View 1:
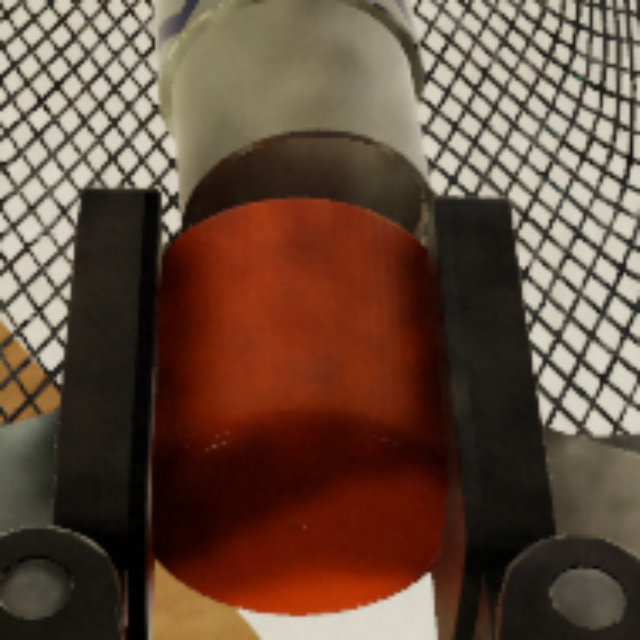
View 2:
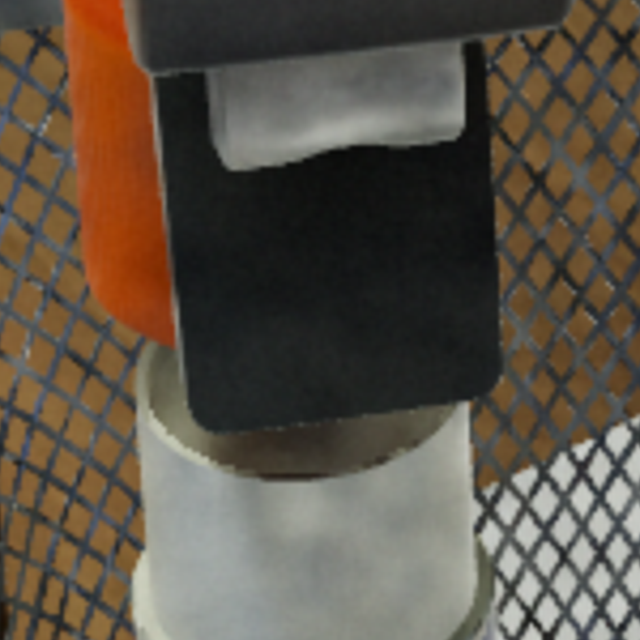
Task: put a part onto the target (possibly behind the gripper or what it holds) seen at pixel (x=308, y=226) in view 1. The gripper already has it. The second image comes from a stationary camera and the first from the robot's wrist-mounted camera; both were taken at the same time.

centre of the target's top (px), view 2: [300, 375]

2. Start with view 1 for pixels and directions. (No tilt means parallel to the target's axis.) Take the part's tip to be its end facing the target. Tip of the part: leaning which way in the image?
Right

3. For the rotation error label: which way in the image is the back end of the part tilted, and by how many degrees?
Left, 3°
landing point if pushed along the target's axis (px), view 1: [286, 234]
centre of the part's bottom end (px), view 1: [294, 307]
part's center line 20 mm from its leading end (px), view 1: [299, 482]
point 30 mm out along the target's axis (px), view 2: [281, 25]

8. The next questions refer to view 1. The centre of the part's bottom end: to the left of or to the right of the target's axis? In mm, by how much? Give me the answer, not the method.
left, 2 mm

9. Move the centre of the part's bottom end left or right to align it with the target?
right
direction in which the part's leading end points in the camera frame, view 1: [0.01, -0.70, 0.71]
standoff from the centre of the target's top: 9 mm
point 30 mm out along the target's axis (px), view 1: [339, 478]
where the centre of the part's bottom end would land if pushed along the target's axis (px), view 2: [283, 359]

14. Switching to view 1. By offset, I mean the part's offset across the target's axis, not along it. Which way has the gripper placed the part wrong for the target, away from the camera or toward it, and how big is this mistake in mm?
Away from the camera, 1 mm.
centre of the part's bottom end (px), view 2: [277, 253]
